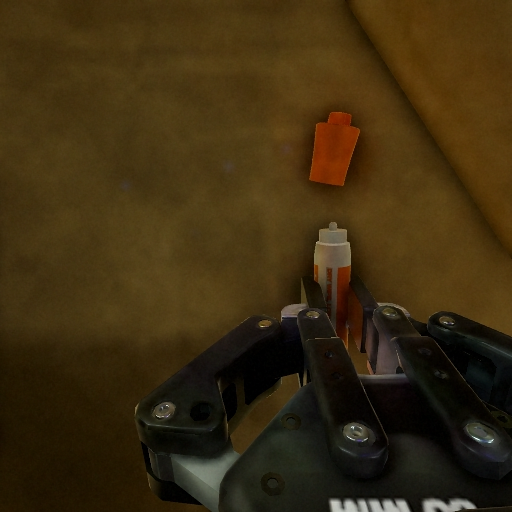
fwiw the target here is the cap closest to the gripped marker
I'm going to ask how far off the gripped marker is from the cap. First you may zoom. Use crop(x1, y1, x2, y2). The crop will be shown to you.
crop(230, 140, 420, 330)
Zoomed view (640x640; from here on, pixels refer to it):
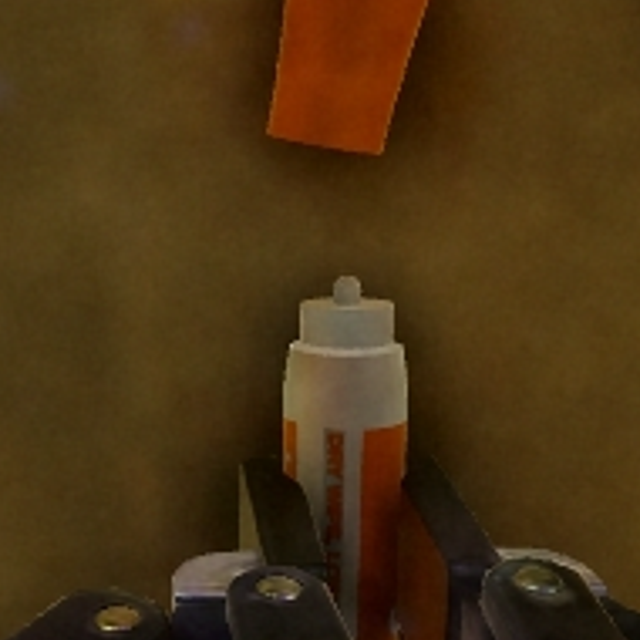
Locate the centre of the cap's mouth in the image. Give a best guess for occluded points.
(324, 143)
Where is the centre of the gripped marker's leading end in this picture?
(347, 275)
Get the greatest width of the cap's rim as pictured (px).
105 px
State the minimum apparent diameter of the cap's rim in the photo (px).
6 px
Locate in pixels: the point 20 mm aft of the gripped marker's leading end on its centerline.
(343, 415)
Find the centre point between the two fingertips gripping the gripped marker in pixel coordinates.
(331, 512)
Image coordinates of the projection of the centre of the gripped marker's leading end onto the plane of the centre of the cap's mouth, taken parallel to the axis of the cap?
(376, 151)
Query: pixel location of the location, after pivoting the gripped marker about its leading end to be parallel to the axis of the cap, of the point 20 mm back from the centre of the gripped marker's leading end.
(316, 410)
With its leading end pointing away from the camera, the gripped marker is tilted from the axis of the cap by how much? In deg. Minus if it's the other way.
3
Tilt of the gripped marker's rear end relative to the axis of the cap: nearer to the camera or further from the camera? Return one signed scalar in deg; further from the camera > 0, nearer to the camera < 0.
-3
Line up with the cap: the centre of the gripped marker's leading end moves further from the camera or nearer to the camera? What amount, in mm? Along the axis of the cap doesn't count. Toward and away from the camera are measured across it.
Hard to tell from this view: somewhere between 21 mm nearer and 7 mm further. A closer look or another angle would help.
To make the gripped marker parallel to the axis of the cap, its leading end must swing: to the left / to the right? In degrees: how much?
Right, 11 degrees
